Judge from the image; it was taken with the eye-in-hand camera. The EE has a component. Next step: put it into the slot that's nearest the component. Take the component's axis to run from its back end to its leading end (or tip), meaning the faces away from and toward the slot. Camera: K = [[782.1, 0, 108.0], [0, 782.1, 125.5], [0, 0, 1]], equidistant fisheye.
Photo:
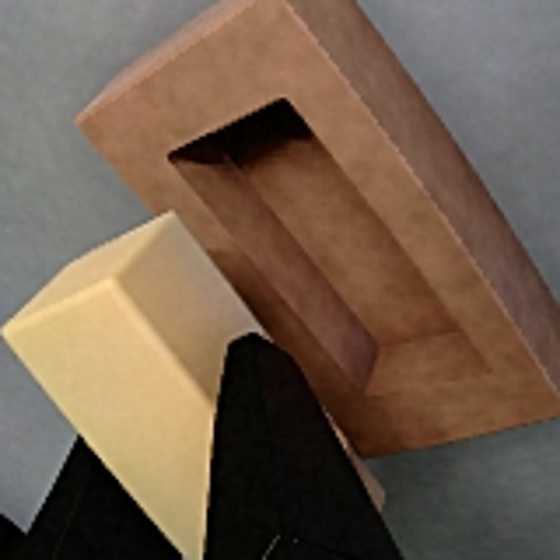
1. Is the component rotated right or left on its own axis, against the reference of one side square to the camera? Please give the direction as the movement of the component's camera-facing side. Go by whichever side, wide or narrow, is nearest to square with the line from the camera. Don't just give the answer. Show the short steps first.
Across its leading end, its midline runs from (120, 231) to (330, 509)
Square to the camera, that would run from (68, 295) to (400, 464)
So it's rolled about 32° right
Answer: right
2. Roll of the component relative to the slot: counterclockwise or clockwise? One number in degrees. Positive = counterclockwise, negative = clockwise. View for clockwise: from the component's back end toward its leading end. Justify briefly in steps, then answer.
Across its leading end, its midline runs from (120, 231) to (330, 509)
Matched to the slot, that would run from (123, 229) to (327, 510)
So it's rolled about 1° counterclockwise
Answer: 1
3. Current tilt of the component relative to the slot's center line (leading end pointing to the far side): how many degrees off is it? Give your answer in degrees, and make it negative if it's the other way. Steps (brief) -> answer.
Leading end at (233, 382)
20 mm back along its center line: (187, 465)
If it were straight, that would be at (180, 483)
The difference has a component of 15.8 px to the near side
At about 3.29 px/mm, that's 15.8 / 3.29 = 4.8 mm
Its back end leans asin(4.8 / 20) = 14° that way, so its leading end points to the far side
Answer: 14
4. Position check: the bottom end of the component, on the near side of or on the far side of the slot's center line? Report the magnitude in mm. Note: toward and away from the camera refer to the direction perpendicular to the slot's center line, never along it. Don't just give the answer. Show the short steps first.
Leading end at (233, 382), slot at (337, 269)
Gap along the axis ≈ 22.4 mm
Pushed straight in, it lands at (279, 288)
Its miss has a component of 40.3 px to the far side
Scale that way ≈ 4.1 px/mm
Offset = 40.3 / 4.1 = 9.8 mm
Answer: far side, 9.8 mm
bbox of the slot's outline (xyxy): [167, 103, 490, 393]
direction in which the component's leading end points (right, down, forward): [0.43, -0.31, 0.85]
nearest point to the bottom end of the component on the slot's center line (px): (296, 368)
